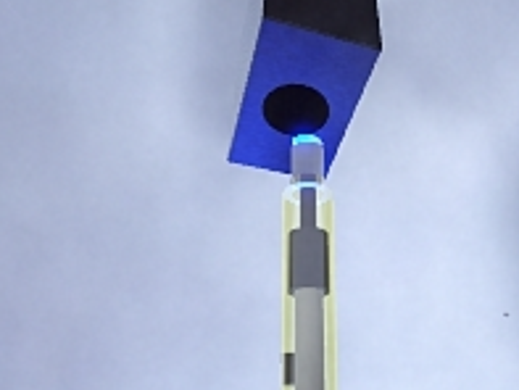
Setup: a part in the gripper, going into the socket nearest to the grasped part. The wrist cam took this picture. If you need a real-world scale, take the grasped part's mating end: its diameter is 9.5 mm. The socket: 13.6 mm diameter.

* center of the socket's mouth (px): (296, 111)
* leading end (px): (307, 143)
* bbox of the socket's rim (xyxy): [262, 83, 329, 136]
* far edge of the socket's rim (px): (296, 136)
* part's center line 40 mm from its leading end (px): (309, 341)
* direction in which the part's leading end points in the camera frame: [-0.05, -0.93, 0.36]
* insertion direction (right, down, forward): [-0.06, -0.82, 0.57]
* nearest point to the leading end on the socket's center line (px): (295, 140)
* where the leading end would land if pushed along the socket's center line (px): (307, 114)
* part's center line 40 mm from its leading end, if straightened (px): (307, 319)
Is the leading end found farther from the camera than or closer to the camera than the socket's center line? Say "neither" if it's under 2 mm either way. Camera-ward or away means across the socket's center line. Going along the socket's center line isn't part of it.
neither
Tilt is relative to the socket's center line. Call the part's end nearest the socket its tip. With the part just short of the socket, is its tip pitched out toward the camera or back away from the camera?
Out toward the camera
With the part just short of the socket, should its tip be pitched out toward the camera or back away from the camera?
Back away from the camera
